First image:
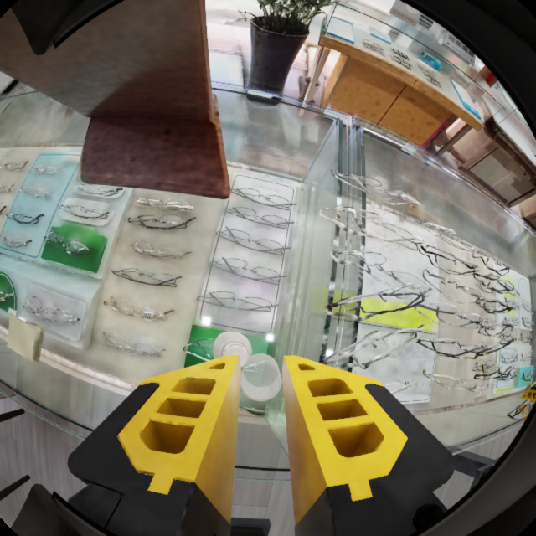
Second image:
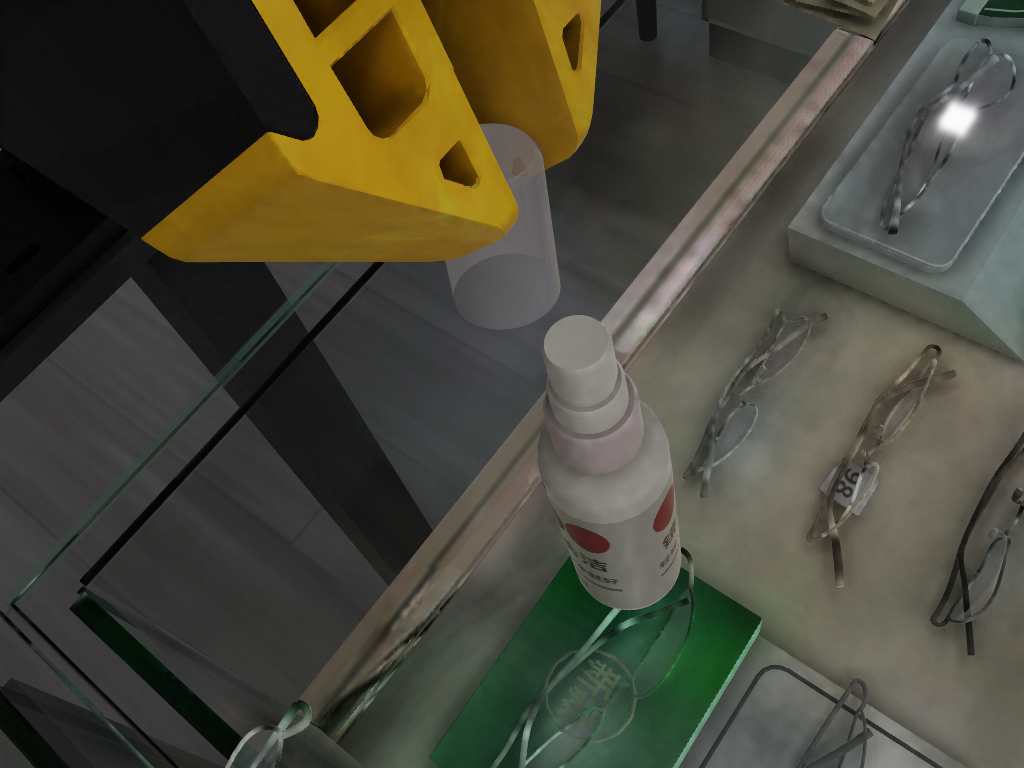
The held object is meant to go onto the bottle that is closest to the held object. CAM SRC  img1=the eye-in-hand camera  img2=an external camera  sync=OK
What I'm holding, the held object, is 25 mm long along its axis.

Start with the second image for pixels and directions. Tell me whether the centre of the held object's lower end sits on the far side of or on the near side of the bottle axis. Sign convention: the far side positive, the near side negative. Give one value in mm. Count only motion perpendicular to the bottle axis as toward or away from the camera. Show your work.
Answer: Leading end at x=506, y=290, bottle at x=576, y=341
Gap along the axis ≈ 25.9 mm
Pushed straight on, it lands at x=533, y=377
Its miss has a component of 24.7 px to the near side
Scale that way ≈ 4.76 px/mm
Offset = 24.7 / 4.76 = 5.2 mm
Answer: -5.2
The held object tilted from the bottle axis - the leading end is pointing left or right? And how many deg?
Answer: left, 4 degrees
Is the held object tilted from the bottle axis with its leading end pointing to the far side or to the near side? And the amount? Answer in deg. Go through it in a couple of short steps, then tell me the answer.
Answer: If it were straight, the held object would be seen about 38° from end-on
It's seen about 46° from end-on
Its rear end leans 46 - 38 = 8° to the far side, so its leading end points to the near side
Answer: near side, 8 degrees
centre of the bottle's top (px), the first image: x=237, y=357
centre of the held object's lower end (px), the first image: x=261, y=370
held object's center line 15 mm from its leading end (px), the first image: x=260, y=377
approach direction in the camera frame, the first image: [-0.18, 0.25, 0.95]
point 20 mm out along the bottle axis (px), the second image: x=561, y=272
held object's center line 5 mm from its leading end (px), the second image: x=502, y=266
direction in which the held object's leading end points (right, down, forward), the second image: [0.12, 0.64, 0.76]
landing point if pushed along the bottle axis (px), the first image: x=254, y=363
